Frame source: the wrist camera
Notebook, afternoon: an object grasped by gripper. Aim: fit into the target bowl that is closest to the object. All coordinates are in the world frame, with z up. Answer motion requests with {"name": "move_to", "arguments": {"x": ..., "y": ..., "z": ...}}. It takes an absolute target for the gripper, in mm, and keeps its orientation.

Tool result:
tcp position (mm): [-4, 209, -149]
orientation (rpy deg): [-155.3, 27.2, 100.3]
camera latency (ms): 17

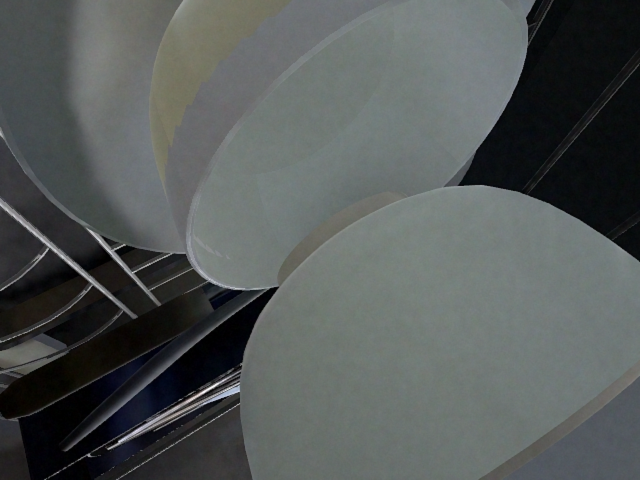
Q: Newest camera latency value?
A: 17 ms

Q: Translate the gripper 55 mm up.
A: {"name": "move_to", "arguments": {"x": -4, "y": 209, "z": -94}}

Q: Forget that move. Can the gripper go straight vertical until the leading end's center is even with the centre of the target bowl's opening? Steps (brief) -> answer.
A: Now at [-4, 209, -149]
Move by [0, 0, -10]
x: -4 + 0 = -4
y: 209 + 0 = 209
z: -149 - 10 = -159
=> {"name": "move_to", "arguments": {"x": -4, "y": 209, "z": -159}}
